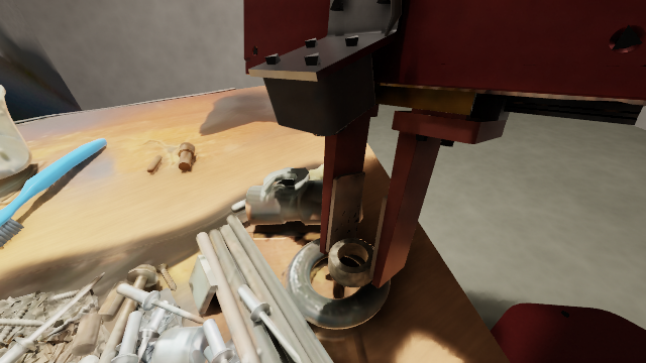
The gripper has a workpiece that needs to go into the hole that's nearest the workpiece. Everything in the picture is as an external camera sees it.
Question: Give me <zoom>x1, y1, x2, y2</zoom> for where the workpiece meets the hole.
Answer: <zoom>230, 173, 420, 363</zoom>
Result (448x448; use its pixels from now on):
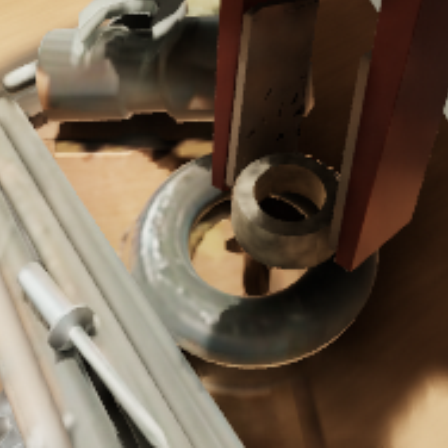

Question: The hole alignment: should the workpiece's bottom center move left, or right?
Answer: left

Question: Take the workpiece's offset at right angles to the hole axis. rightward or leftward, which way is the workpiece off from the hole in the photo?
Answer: rightward

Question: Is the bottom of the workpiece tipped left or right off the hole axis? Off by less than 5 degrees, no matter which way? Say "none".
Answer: none

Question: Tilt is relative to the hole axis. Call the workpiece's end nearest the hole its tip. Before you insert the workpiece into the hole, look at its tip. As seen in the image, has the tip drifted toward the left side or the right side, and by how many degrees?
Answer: The left side, 3 degrees
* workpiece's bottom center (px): [287, 219]
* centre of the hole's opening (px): [250, 226]
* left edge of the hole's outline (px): [170, 231]
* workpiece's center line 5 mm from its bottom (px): [288, 202]
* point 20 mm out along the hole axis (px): [243, 160]
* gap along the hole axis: 3.8 mm
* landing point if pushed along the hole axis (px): [288, 230]
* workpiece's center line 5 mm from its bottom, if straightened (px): [287, 203]
